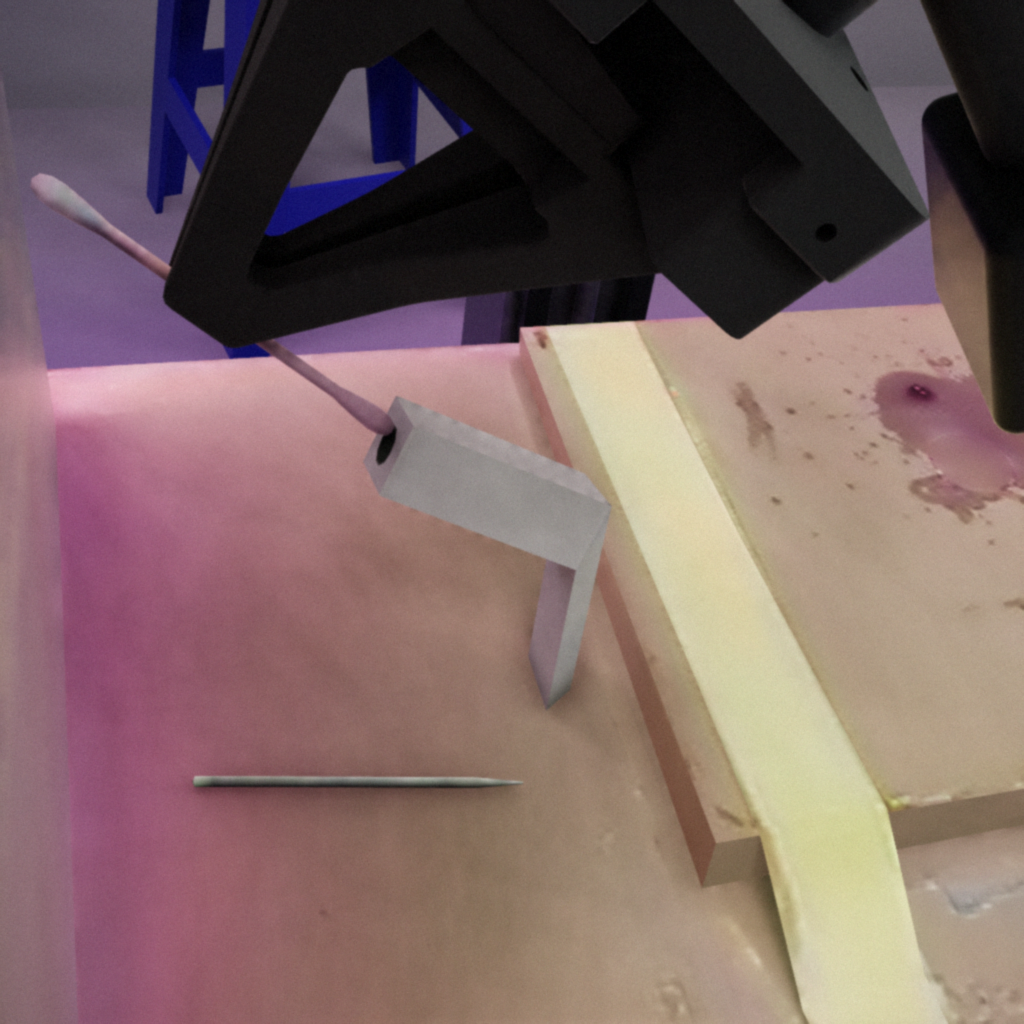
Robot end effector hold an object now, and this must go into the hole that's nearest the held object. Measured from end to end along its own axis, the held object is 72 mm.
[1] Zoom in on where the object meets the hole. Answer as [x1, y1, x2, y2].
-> [190, 260, 450, 520]
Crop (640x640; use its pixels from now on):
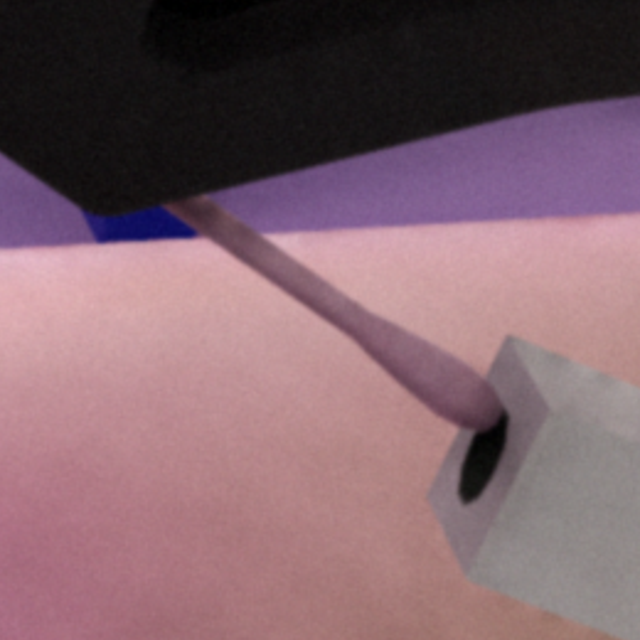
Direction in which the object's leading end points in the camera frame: [0.68, 0.48, 0.55]
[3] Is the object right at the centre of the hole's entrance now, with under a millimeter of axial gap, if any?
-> Yes
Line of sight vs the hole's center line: 71°
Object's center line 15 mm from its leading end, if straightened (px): (305, 344)
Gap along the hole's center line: 1 mm
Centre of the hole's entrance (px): (483, 455)
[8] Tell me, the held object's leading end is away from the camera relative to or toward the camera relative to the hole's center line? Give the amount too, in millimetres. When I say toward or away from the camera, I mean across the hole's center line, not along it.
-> 2 mm toward
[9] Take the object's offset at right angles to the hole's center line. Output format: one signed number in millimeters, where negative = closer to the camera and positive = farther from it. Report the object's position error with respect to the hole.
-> -2
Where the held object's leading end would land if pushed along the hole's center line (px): (504, 423)
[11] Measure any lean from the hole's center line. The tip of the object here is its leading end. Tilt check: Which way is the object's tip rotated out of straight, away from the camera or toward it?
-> The tip is rotated 10° away from the camera.
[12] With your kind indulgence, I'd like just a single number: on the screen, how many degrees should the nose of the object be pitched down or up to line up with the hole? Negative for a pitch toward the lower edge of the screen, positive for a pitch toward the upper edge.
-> +12°
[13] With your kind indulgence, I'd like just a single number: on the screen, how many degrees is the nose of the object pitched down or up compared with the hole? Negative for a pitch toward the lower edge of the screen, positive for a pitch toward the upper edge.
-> -12°
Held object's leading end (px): (497, 421)
